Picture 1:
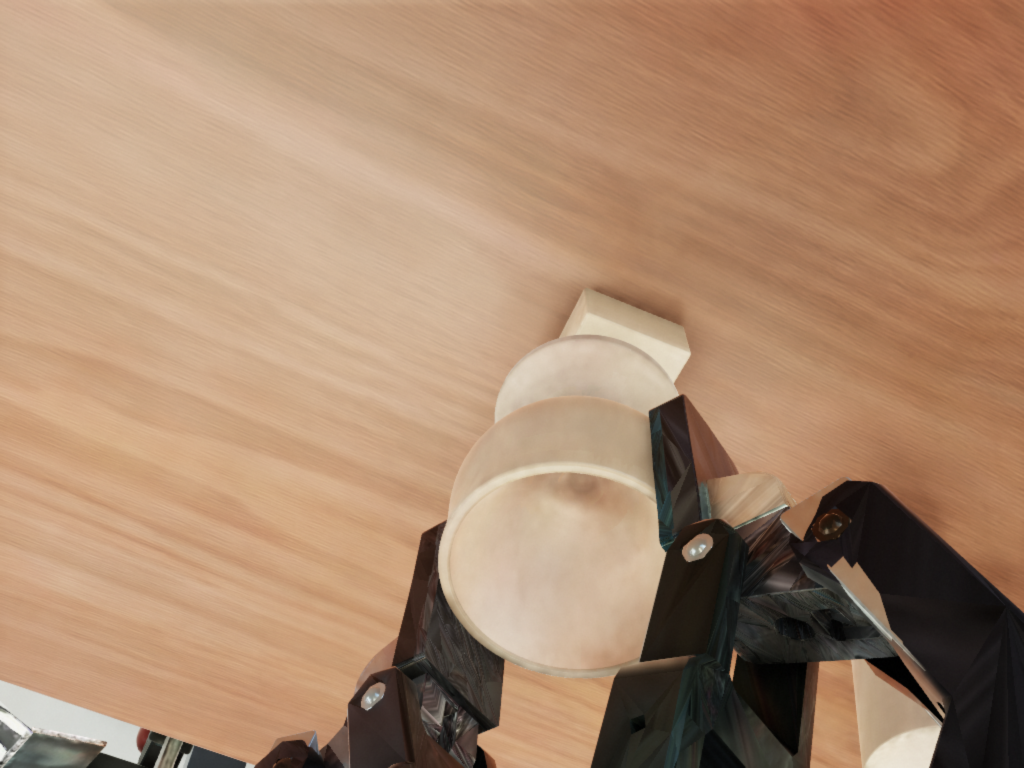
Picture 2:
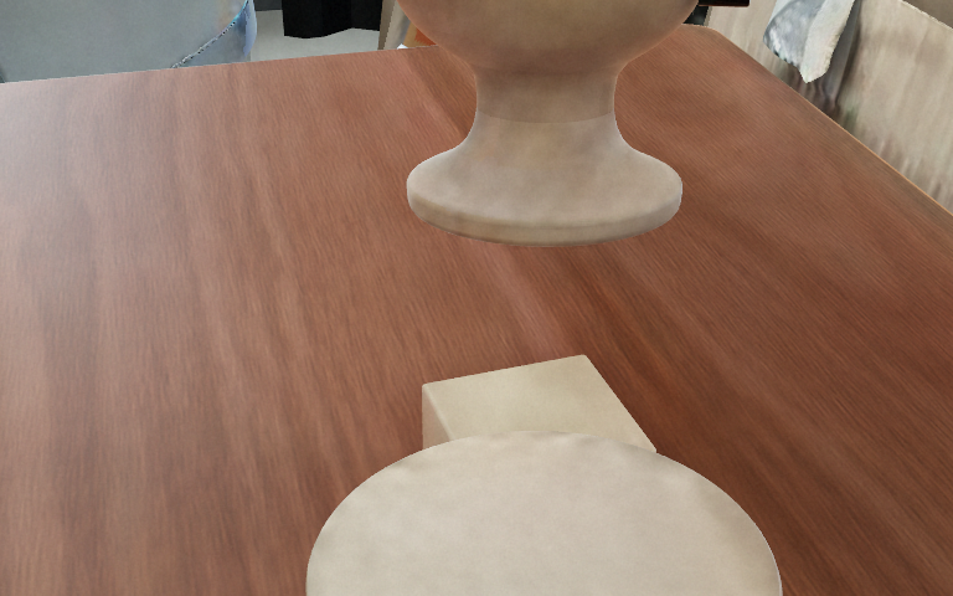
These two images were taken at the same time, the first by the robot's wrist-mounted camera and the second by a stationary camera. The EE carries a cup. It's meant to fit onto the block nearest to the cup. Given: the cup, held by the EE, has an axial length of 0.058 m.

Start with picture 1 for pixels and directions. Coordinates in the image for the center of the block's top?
x=615, y=378
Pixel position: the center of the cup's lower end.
x=588, y=416
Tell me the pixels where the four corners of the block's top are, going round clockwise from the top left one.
x=587, y=311, x=693, y=353, x=640, y=440, x=539, y=402
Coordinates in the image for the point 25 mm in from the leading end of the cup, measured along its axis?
x=581, y=476
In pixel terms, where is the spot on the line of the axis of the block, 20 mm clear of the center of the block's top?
x=620, y=422
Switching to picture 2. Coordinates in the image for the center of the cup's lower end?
x=543, y=203
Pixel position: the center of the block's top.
x=535, y=414
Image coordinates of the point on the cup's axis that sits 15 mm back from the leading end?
x=544, y=107
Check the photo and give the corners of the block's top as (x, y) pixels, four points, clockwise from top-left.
x=419, y=382, x=586, y=351, x=660, y=448, x=476, y=487
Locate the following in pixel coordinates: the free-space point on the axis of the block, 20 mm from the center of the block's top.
x=537, y=302
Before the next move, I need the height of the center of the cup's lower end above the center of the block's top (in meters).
0.0307
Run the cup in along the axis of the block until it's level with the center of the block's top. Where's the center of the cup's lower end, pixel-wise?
x=540, y=373
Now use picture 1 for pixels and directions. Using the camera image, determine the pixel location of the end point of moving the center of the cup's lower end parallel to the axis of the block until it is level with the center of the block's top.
x=584, y=348
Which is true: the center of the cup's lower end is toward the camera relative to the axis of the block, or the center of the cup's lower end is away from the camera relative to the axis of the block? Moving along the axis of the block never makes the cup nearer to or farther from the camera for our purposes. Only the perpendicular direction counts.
Toward
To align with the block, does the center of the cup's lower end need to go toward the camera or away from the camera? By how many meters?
0.0097 m away
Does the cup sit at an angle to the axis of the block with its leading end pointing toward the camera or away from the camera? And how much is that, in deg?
5° away
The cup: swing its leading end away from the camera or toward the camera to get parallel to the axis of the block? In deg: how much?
5° toward
